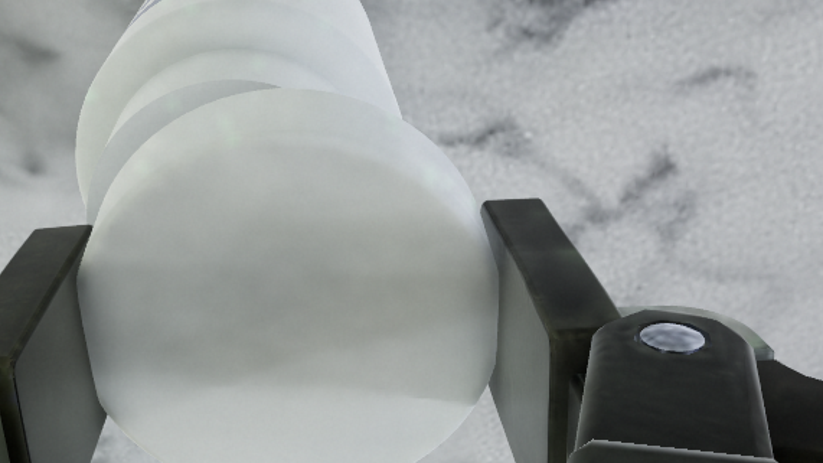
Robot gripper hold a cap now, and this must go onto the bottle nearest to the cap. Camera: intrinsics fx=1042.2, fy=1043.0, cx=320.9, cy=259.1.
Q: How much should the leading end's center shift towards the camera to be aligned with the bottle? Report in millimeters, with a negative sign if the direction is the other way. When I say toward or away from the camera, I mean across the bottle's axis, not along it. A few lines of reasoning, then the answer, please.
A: Leading end at (290, 275), bottle at (236, 224)
Gap along the axis ≈ 20.3 mm
Pushed straight on, it lands at (289, 211)
Its miss has a component of 15.8 px nearer to the camera
Scale that way ≈ 6.75 px/mm
Offset = 15.8 / 6.75 = 2.3 mm
Final answer: -2.3
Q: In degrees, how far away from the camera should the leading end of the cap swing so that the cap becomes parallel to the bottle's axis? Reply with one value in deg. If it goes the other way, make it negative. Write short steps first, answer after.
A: Leading end at (290, 275)
10 mm back along its center line: (290, 319)
If it were straight, that would be at (291, 314)
The difference has a component of 5.6 px further from the camera
At about 8.02 px/mm, that's 5.6 / 8.02 = 0.7 mm
Its rear end leans asin(0.7 / 10) = 4° that way, so its leading end points nearer to the camera
Final answer: +4
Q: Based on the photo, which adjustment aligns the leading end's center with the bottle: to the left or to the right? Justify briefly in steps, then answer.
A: Leading end at (290, 275), bottle at (236, 224)
Gap along the axis ≈ 20.3 mm
Pushed straight on, it lands at (289, 211)
Its miss has a component of 52.5 px to the right
Scale that way ≈ 7.31 px/mm
Offset = 52.5 / 7.31 = 7.2 mm
Final answer: Left
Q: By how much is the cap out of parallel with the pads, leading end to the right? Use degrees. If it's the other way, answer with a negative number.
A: 0
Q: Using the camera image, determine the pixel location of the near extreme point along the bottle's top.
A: (241, 78)
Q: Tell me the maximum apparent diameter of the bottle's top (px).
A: 298 px
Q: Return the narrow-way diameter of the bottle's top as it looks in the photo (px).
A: 271 px
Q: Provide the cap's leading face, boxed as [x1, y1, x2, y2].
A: [92, 87, 487, 431]
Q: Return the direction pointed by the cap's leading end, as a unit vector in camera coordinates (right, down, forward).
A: [-0.02, -0.48, 0.88]
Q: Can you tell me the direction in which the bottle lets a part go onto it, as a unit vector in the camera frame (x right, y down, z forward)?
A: [-0.03, -0.42, 0.91]
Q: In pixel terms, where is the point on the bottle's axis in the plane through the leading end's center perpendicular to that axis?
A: (229, 290)
